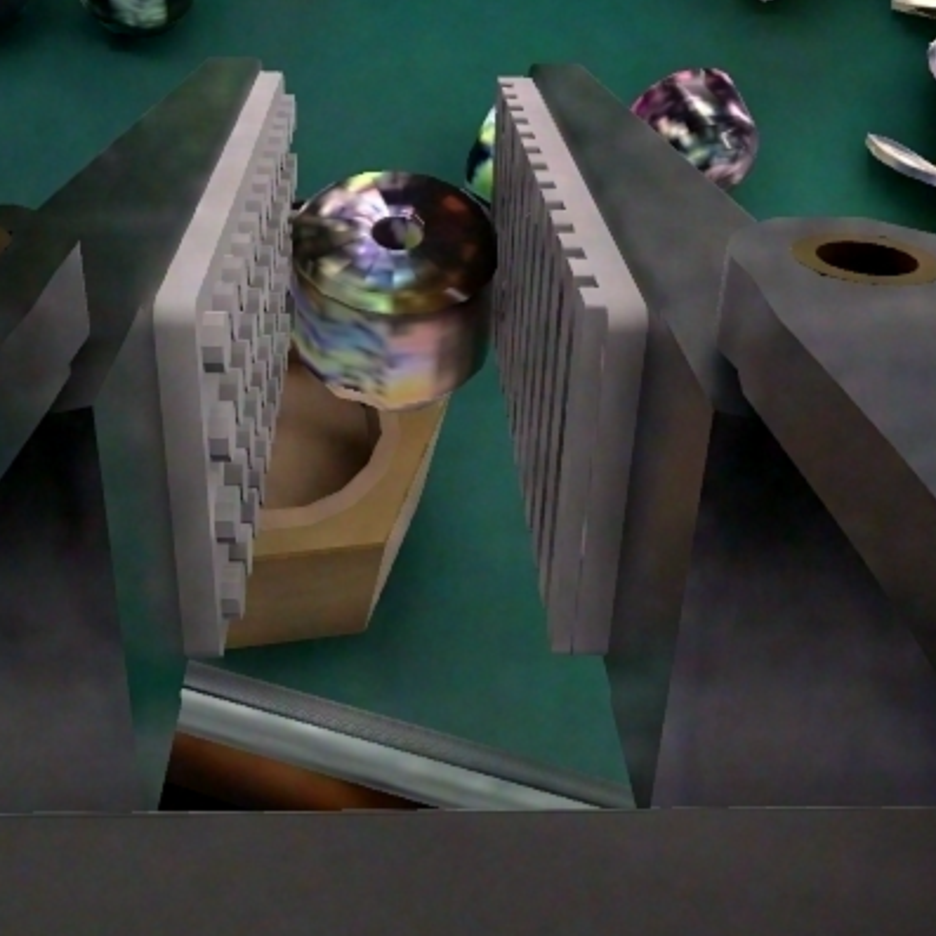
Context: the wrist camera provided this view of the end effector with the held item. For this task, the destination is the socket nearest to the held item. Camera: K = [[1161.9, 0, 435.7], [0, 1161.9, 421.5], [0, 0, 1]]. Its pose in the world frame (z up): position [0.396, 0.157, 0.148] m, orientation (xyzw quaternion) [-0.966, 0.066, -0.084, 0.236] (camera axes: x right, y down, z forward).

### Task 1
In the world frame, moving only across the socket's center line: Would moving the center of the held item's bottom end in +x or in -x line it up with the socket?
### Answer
-x

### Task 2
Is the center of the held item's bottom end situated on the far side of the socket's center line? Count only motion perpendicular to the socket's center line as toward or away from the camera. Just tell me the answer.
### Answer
no

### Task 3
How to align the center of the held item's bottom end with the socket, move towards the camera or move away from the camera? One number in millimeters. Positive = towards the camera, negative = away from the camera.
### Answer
-4.6

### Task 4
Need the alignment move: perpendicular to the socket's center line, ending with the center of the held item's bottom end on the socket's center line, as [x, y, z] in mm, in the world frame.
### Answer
[-10.5, 7.0, 0.0]

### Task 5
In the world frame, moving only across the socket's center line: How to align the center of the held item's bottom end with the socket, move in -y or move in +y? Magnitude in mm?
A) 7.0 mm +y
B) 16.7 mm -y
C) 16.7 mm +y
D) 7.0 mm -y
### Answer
A

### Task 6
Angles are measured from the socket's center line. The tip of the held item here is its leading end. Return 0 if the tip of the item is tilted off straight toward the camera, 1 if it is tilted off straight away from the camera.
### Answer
0

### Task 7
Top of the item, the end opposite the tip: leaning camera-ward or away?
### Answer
Away
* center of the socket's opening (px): x=273, y=408
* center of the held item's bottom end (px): x=390, y=363
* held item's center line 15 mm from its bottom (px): x=396, y=246
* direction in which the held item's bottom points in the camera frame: [-0.06, 0.65, 0.76]
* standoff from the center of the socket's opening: 20.3 mm
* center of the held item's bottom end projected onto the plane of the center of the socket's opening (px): x=373, y=454
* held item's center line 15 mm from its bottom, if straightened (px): x=407, y=275
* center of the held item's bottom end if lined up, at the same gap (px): x=275, y=311
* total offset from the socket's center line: 12.6 mm
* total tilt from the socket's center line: 13°
